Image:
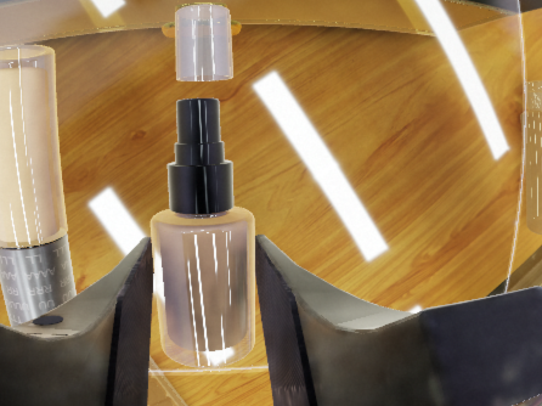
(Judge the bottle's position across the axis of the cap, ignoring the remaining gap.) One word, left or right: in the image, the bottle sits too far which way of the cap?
left
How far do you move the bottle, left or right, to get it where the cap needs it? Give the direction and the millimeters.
2.7 mm right
